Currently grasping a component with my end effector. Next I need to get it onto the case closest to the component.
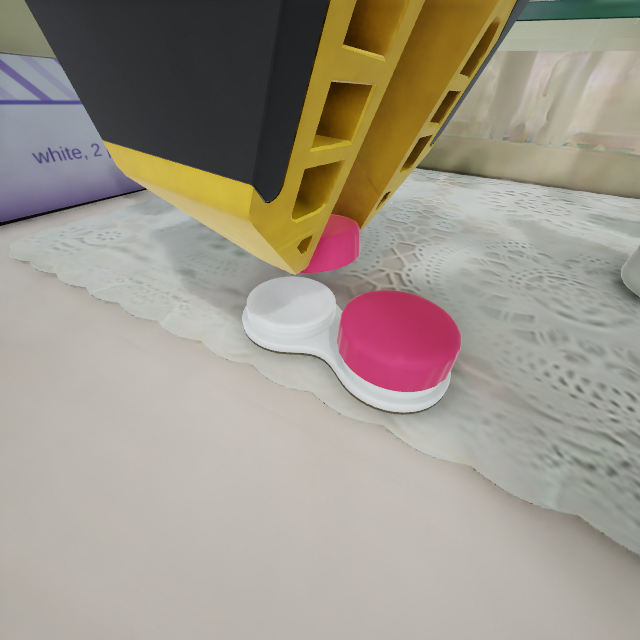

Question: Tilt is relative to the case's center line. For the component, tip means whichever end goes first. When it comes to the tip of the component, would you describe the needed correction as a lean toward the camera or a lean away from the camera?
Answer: Away
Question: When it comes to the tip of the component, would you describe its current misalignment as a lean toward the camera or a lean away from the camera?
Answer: Toward
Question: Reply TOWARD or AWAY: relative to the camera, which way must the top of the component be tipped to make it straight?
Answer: TOWARD
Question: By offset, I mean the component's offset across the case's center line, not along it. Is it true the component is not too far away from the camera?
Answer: No
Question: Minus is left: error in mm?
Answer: 6.8 mm
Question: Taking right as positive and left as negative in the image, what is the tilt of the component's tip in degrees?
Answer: 6.0°
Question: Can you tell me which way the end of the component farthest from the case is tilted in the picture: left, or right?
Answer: Left
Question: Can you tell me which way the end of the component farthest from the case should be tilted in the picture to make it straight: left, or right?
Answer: Right
